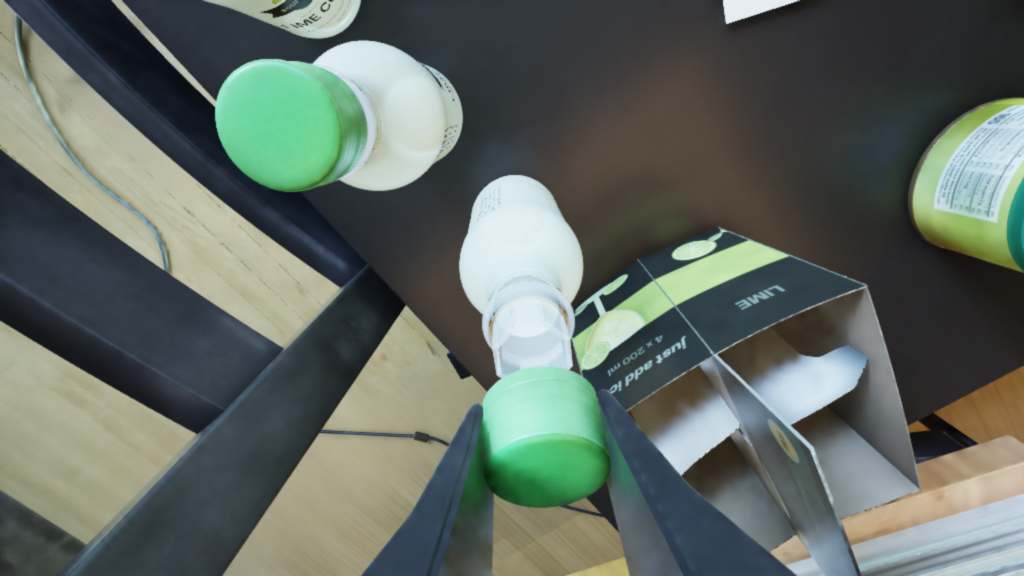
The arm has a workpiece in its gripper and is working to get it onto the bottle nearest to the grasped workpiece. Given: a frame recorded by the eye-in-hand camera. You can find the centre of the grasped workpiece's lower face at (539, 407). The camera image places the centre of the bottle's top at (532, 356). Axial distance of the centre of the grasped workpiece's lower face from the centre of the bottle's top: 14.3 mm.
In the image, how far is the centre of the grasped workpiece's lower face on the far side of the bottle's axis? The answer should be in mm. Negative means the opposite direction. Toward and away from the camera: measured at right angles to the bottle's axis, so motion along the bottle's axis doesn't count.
+4.6

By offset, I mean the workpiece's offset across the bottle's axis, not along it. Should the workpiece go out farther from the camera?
No

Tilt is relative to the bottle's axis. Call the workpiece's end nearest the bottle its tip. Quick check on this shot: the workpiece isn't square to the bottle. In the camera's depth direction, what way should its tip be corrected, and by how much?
Away from the camera, 14°

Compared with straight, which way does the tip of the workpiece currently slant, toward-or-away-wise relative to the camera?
Toward the camera

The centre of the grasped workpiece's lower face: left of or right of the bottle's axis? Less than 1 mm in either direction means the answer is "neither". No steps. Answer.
neither

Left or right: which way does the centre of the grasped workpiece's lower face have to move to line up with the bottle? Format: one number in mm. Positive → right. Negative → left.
-0.1
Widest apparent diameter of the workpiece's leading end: 115 px
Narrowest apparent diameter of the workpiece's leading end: 76 px
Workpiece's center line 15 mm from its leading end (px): (547, 467)
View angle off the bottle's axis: 30 degrees
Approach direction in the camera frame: [-0.02, -0.37, 0.93]
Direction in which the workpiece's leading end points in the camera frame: [-0.05, -0.57, 0.82]
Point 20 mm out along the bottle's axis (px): (539, 405)
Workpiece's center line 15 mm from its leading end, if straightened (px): (546, 455)
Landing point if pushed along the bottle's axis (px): (535, 372)
